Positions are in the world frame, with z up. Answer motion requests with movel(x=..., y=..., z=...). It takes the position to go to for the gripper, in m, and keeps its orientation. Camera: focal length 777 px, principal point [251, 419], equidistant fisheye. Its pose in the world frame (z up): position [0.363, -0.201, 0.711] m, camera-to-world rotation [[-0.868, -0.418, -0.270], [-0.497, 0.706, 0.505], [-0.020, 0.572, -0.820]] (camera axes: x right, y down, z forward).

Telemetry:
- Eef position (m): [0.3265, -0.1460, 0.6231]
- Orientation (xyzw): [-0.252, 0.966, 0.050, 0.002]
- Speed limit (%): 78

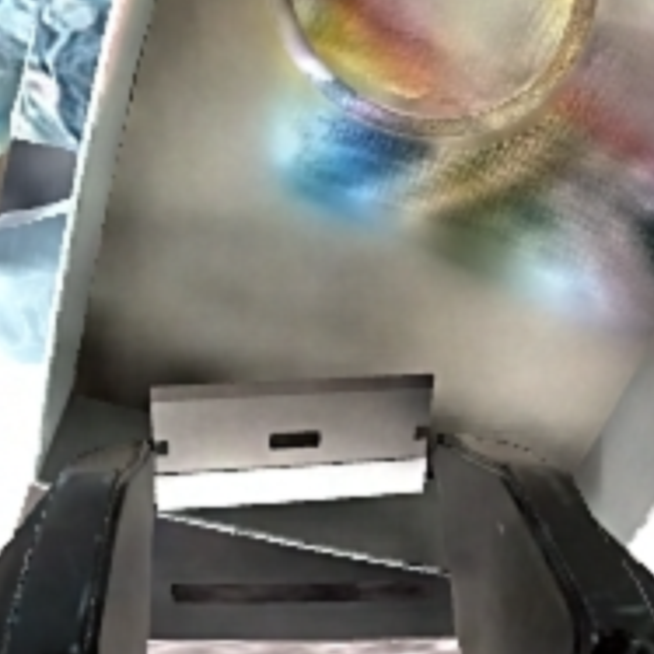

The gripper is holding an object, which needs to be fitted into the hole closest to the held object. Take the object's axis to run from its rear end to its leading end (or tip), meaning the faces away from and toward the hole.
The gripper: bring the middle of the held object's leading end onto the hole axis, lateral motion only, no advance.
movel(x=0.3247, y=-0.1471, z=0.6250)
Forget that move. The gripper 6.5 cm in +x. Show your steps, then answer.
Now at [0.3265, -0.1460, 0.6231]
Move by [0.0650, 0.0000, 0.0000]
x: 0.3265 + 0.0650 = 0.3915
y: -0.1460 + 0.0000 = -0.1460
z: 0.6231 + 0.0000 = 0.6231
Final answer: movel(x=0.3915, y=-0.1460, z=0.6231)
